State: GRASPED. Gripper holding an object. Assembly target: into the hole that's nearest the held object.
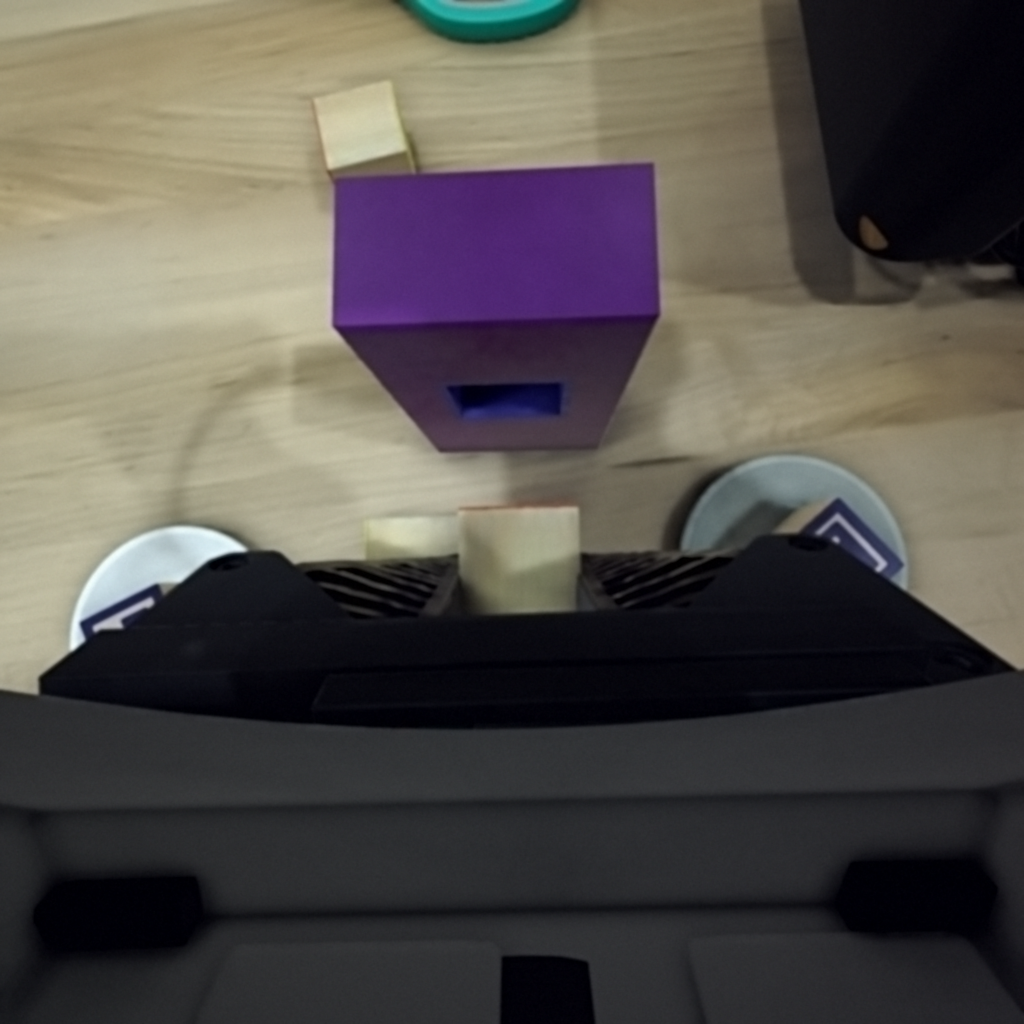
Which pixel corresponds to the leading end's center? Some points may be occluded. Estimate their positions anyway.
(518, 510)
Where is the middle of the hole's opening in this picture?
(508, 401)
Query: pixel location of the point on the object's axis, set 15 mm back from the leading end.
(519, 567)
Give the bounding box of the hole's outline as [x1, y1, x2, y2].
[445, 382, 564, 417]
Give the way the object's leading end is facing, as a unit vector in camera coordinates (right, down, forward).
[-0.03, -1.00, 0.09]
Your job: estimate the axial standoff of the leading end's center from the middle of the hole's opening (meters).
0.0307
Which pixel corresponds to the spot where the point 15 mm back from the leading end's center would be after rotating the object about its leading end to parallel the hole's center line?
(518, 567)
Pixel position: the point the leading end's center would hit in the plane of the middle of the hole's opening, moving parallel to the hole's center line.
(516, 398)
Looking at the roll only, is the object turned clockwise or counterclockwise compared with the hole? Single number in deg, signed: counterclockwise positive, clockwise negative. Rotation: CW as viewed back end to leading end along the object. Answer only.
-2
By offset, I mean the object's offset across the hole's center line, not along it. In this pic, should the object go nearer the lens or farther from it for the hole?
Farther
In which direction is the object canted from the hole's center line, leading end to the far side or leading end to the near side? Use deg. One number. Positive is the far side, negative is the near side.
-1
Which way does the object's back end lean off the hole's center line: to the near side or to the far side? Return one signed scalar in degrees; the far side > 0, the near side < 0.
+1
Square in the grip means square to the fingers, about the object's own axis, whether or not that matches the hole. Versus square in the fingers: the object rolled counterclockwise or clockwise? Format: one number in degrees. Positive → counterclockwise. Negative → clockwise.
-1
